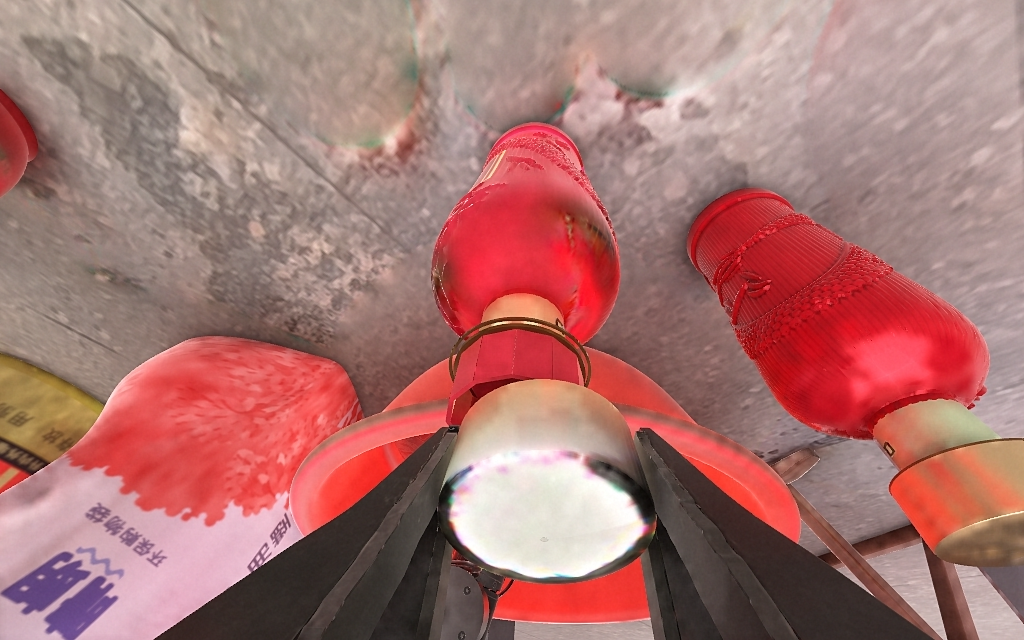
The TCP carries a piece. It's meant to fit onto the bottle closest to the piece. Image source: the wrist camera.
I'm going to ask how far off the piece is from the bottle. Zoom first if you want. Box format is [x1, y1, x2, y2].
[330, 210, 720, 600]
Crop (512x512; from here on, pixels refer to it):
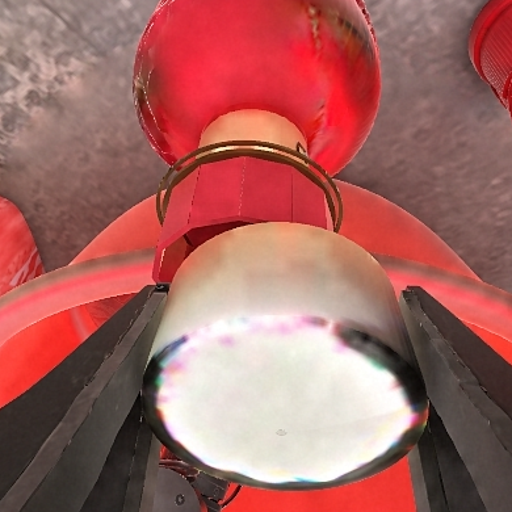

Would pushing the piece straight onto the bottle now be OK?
Not yet. Tilt the piece's tail end 10 deg away from the camera, pivoting on its leading end. Shift the piece 7.9 mm left. Then push it straight on.
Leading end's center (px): [280, 309]
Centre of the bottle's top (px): [243, 281]
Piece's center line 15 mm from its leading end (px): [280, 376]
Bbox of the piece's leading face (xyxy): [169, 219, 395, 382]
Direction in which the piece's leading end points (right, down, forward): [0.08, -0.47, 0.88]
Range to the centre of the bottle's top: 10.6 cm
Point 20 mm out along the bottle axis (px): [236, 373]
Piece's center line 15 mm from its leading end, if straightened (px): [280, 384]
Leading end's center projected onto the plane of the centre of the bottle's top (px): [280, 283]
